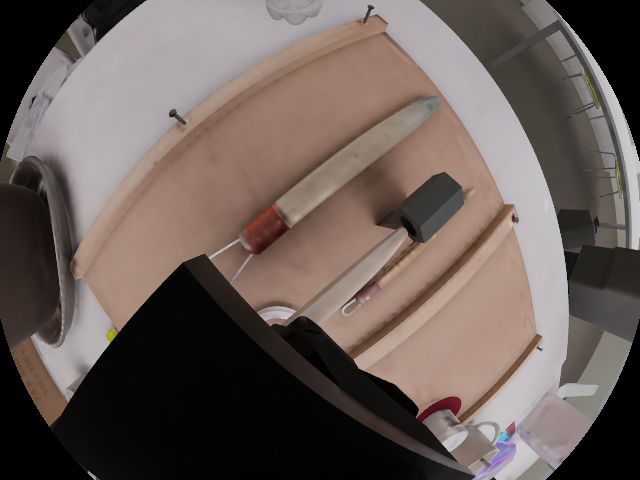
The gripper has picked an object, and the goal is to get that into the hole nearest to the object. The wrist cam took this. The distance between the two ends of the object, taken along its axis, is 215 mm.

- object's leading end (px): (405, 230)
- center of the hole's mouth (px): (408, 226)
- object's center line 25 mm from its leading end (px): (377, 257)
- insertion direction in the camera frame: [0.78, -0.63, 0.02]
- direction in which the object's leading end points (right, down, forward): [0.75, -0.64, 0.16]
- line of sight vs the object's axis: 63 degrees
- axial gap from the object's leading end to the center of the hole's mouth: 3 mm
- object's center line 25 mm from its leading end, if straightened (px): (374, 256)
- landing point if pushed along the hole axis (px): (408, 227)
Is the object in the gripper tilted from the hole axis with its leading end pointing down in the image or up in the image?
up
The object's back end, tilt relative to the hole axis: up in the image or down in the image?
down
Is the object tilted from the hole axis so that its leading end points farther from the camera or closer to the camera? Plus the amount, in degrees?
8 degrees farther
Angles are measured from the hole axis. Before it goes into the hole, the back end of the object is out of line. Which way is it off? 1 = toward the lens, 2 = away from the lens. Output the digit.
1
